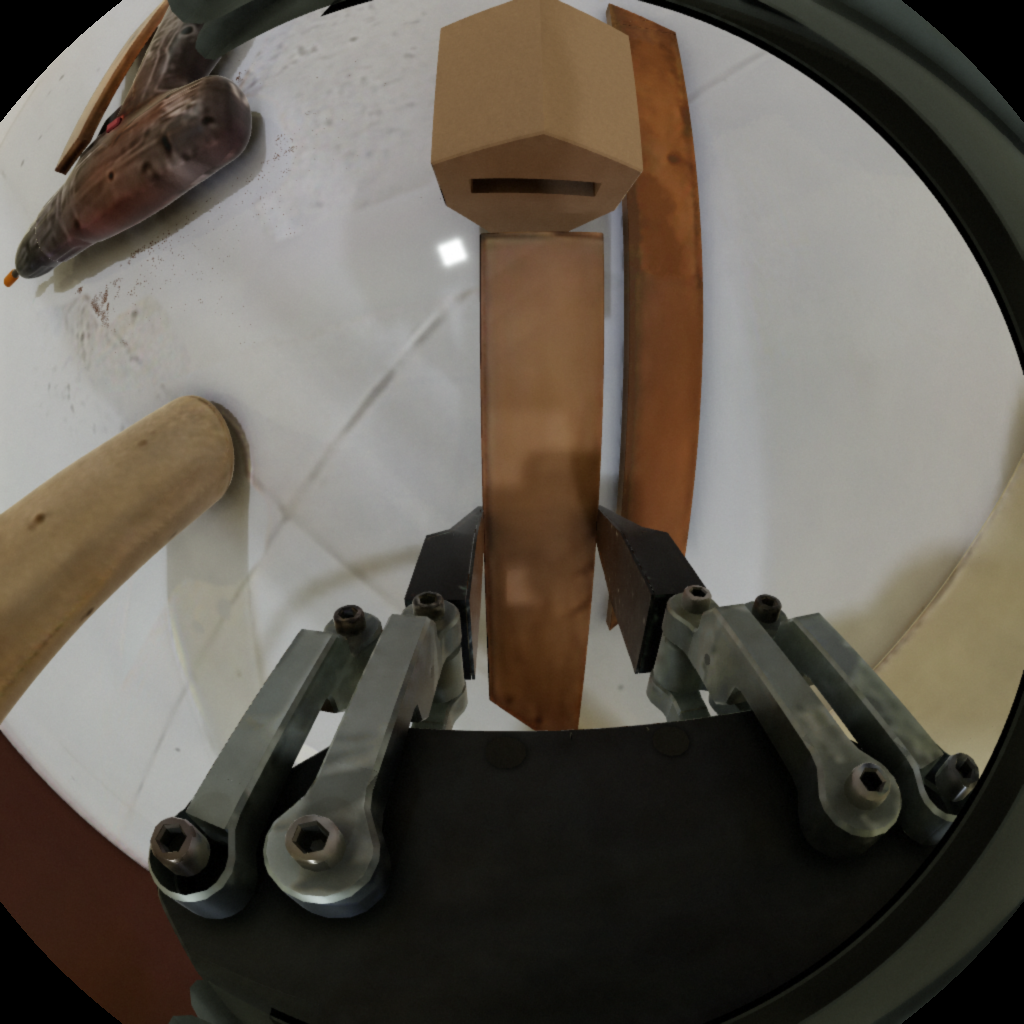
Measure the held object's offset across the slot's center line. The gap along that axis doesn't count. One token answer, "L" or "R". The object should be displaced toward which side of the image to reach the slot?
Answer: L
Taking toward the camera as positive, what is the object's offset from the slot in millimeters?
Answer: -6.5 mm
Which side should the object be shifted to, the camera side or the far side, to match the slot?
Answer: The camera side, 6.5 mm.
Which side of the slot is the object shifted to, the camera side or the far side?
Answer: The far side, 6.5 mm.
